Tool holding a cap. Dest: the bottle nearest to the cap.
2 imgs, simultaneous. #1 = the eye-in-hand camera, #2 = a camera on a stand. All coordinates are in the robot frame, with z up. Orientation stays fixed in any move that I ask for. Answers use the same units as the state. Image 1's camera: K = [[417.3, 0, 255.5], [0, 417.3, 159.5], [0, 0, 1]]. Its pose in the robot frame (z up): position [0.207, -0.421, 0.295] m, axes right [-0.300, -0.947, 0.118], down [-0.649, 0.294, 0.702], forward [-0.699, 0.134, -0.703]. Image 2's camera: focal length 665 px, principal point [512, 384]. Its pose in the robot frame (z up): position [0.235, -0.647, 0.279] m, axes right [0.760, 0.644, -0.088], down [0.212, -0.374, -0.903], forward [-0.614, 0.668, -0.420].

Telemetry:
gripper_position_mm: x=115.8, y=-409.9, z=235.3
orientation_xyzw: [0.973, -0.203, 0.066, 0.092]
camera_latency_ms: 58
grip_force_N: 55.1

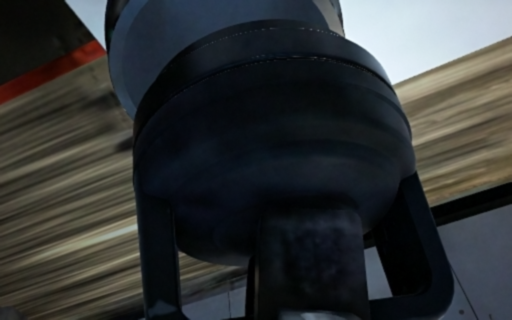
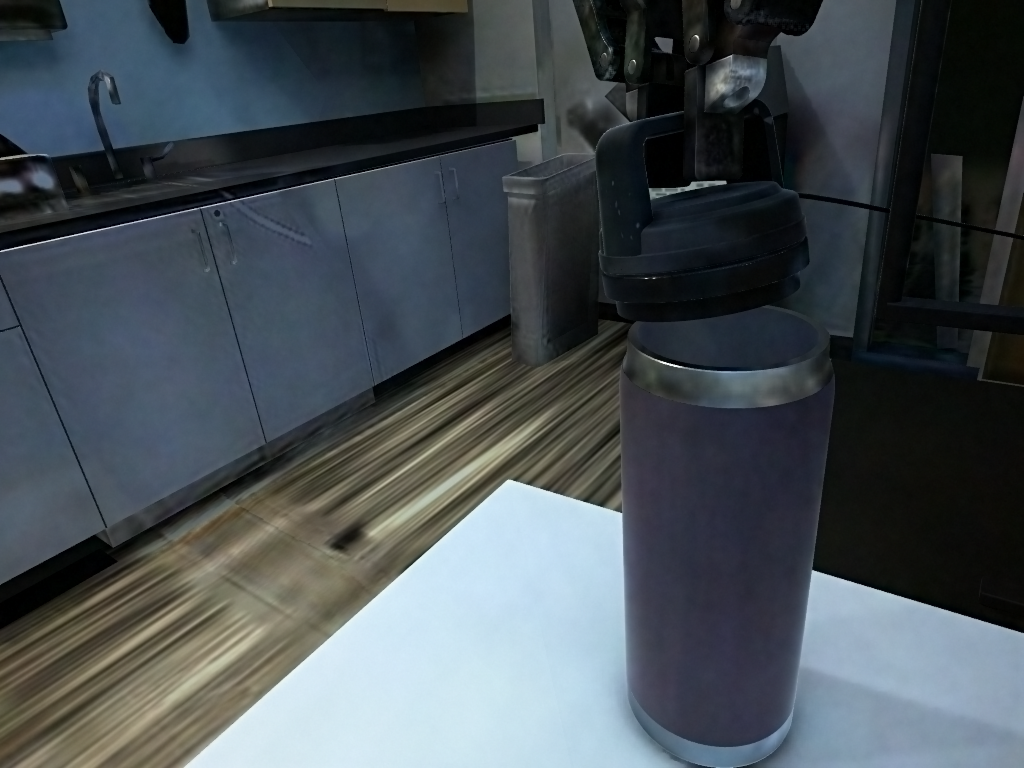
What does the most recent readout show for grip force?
55.1 N
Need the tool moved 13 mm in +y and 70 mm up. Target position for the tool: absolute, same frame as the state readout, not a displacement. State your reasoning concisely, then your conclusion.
Now at x=115.8, y=-409.9, z=235.3
Move by x=0.0, y=13.0, z=70.0
x: 115.8 + 0.0 = 115.8
y: -409.9 + 13.0 = -396.9
z: 235.3 + 70.0 = 305.3
So: x=115.8, y=-396.9, z=305.3
